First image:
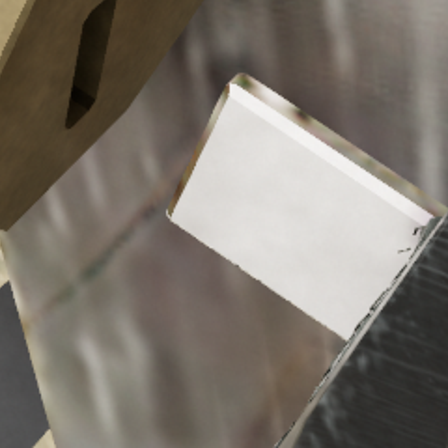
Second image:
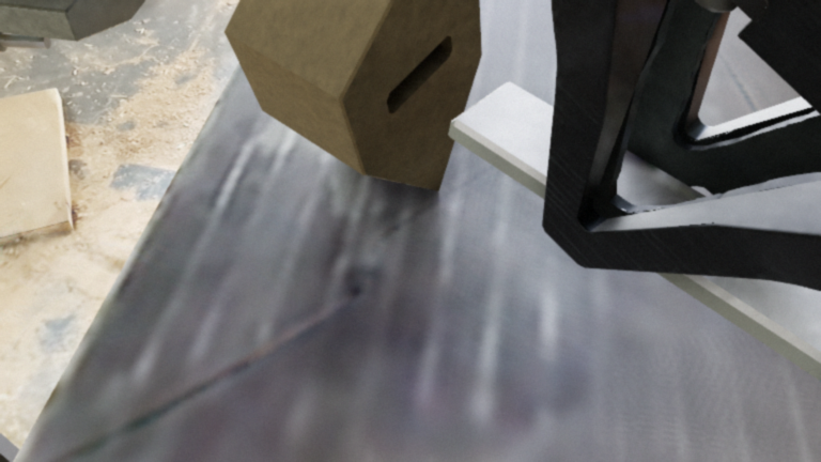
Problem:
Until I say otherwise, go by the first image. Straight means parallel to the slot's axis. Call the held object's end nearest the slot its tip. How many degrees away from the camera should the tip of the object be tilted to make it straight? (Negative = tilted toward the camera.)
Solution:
5°
